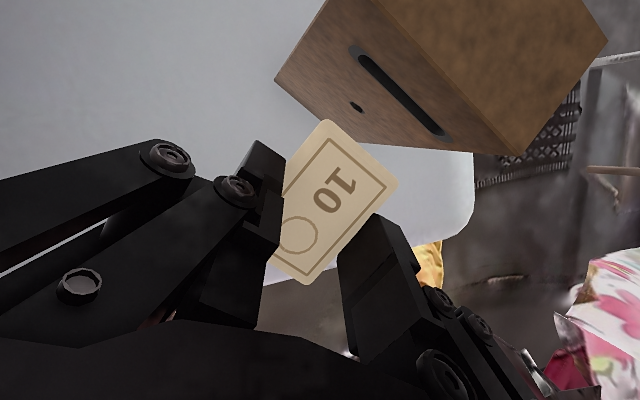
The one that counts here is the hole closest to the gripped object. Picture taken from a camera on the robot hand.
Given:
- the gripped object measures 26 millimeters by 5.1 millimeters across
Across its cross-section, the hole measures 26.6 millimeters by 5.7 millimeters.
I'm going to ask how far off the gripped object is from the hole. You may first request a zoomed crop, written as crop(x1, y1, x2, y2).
crop(140, 0, 490, 350)
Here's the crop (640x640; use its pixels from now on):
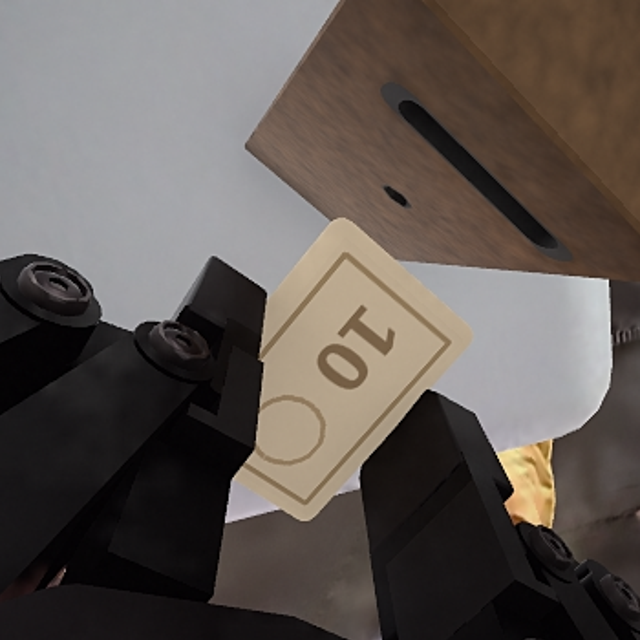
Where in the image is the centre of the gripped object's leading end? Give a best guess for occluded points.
(412, 275)
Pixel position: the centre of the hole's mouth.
(480, 179)
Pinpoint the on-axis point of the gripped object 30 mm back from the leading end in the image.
(272, 438)
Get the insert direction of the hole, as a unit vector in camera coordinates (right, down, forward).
[0.60, -0.80, -0.02]
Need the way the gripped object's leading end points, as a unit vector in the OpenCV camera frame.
[0.64, -0.75, -0.16]
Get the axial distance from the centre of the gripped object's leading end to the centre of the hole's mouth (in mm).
12.9 mm
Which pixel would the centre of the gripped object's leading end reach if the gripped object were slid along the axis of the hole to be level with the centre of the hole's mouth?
(470, 198)
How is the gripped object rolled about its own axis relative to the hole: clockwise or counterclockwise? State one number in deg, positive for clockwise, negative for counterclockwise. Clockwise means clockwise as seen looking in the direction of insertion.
1.7
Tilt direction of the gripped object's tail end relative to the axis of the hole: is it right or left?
left
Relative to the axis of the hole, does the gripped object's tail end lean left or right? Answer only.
left
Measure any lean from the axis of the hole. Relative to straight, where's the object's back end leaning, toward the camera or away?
It's leaning away from the camera.
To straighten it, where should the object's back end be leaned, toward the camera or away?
It should be leaned toward the camera.
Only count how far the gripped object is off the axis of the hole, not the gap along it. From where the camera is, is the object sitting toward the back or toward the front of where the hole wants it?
back
